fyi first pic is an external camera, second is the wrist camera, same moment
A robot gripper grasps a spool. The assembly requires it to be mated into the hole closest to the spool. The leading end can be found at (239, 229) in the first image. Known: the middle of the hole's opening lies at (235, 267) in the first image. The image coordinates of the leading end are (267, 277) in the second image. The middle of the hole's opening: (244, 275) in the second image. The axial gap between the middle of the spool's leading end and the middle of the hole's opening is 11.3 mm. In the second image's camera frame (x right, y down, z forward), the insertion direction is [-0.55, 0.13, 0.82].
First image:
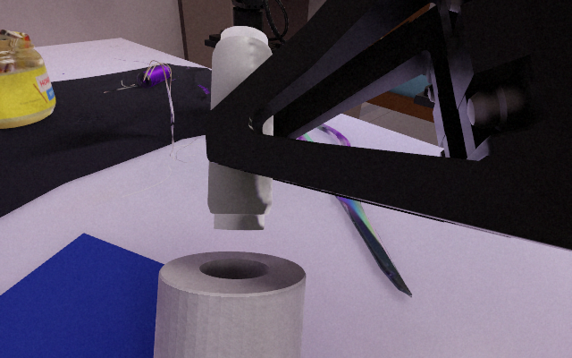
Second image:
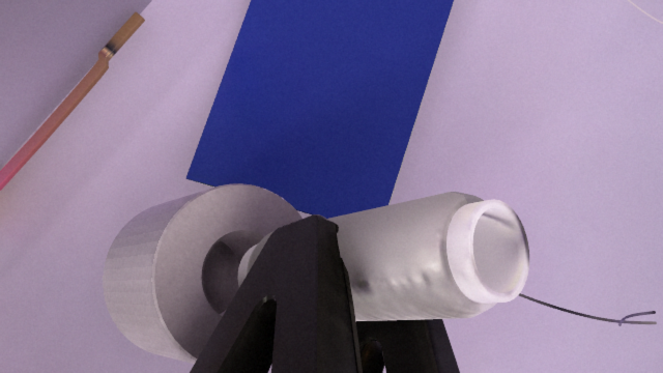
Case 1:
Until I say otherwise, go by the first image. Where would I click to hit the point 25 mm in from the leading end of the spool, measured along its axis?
(241, 143)
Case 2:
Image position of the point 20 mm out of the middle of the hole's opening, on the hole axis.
(239, 199)
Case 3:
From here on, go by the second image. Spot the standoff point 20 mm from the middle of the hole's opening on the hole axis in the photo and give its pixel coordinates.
(289, 274)
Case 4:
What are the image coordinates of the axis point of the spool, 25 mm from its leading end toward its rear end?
(346, 267)
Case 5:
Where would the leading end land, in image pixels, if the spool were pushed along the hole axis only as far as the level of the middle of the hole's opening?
(242, 278)
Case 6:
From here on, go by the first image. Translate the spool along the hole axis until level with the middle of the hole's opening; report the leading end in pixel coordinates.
(236, 268)
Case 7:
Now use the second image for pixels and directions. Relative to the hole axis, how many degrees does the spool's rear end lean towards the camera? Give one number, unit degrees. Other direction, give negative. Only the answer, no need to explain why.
-6
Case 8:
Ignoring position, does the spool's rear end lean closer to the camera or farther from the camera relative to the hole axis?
farther
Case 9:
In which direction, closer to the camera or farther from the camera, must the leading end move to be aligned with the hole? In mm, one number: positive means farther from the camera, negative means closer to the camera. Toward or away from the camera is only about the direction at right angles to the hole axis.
+0.4
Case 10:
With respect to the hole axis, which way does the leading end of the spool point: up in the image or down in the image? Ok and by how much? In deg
3 degrees down
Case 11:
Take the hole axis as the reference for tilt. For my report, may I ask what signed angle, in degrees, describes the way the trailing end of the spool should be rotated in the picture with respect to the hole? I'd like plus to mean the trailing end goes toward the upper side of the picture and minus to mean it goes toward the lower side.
-3°
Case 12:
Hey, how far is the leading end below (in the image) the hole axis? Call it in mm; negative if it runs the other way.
+0.5
